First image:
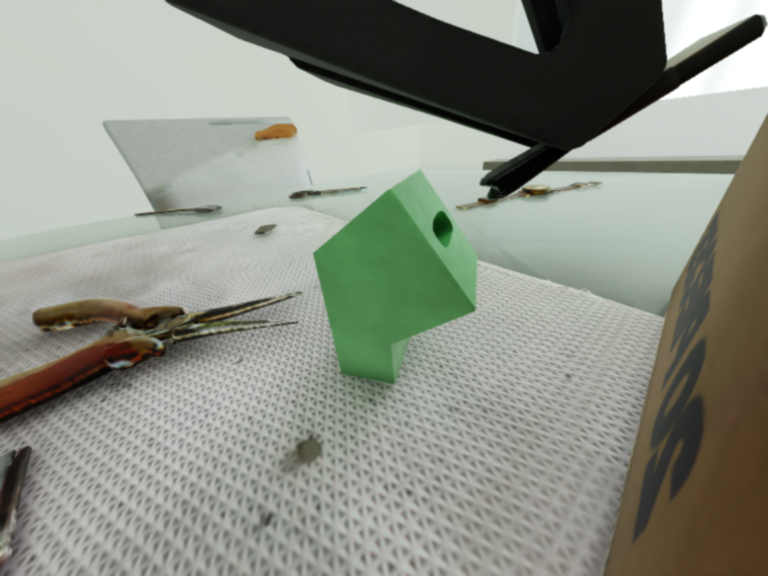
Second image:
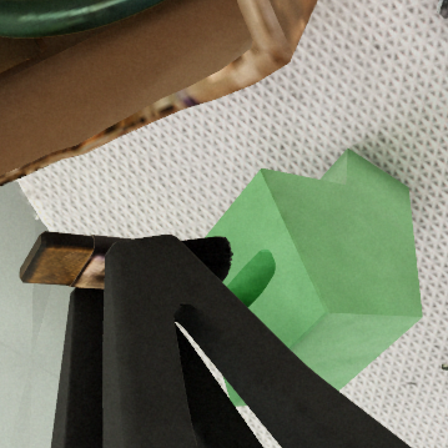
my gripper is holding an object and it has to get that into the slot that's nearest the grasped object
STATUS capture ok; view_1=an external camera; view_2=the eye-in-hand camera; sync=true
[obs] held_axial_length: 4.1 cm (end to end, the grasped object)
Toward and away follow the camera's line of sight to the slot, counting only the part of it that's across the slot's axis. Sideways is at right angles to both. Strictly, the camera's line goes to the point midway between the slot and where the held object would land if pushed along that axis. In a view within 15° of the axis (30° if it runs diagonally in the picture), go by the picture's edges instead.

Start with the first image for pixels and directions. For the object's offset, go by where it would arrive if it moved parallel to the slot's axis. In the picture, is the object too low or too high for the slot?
It's too high in the picture.

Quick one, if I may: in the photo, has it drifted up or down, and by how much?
Up, 2.2 mm

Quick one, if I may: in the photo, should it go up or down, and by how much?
Down, 2.2 mm

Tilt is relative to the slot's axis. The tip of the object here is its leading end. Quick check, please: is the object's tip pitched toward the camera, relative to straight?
Yes

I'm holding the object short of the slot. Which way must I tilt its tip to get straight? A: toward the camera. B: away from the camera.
B

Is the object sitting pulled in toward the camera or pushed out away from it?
Pulled in toward the camera, 10.5 mm.

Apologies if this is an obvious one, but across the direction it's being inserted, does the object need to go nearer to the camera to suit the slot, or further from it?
further
